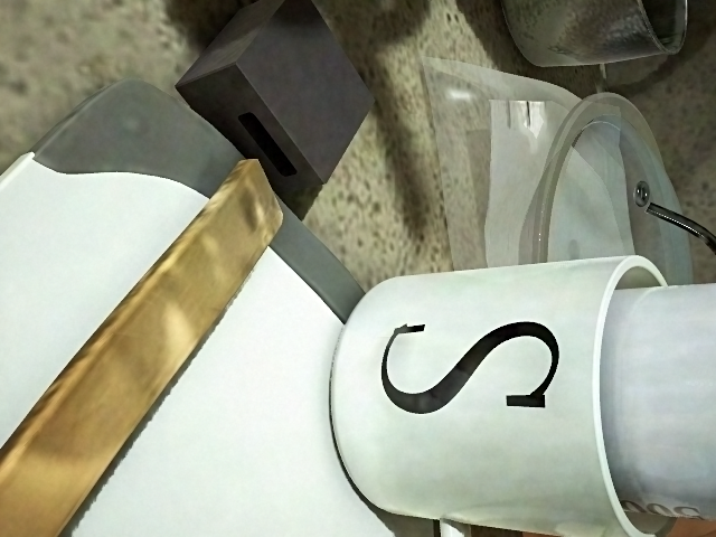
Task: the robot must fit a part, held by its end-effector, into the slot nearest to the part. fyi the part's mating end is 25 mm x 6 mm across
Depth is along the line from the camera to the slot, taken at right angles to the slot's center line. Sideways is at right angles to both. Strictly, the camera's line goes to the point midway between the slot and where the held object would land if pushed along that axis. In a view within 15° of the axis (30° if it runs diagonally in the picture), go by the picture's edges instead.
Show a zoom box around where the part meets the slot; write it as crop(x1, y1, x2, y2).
crop(0, 70, 390, 460)
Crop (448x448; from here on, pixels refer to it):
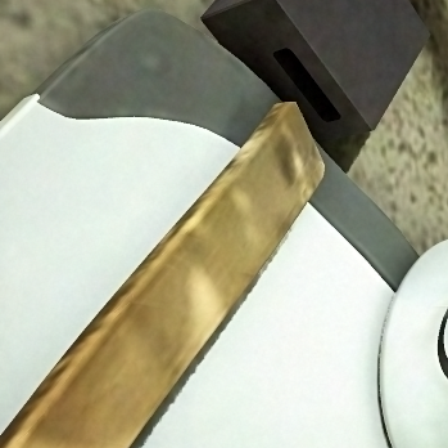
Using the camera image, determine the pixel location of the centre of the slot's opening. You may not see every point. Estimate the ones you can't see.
[307, 86]
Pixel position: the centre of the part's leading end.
[303, 135]
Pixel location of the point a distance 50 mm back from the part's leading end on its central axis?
[231, 231]
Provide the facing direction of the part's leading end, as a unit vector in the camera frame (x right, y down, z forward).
[0.24, -0.54, 0.81]
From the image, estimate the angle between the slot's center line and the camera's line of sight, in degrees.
51.1°
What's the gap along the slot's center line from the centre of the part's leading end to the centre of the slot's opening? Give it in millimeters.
12 mm
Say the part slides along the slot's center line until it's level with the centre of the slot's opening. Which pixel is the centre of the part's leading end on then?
[321, 108]
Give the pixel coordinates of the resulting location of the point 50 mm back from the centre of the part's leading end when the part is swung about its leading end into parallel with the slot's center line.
[215, 270]
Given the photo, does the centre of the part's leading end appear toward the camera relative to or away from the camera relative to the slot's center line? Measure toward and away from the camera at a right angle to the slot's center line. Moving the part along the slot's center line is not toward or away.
Away
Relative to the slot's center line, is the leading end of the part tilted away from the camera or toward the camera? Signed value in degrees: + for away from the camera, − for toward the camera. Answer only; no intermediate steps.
+19.4
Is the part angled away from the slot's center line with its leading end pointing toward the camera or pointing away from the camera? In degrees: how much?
Away, 19.4°
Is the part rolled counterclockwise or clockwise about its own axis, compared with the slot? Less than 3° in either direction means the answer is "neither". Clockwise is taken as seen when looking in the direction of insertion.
Clockwise
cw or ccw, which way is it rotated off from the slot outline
cw
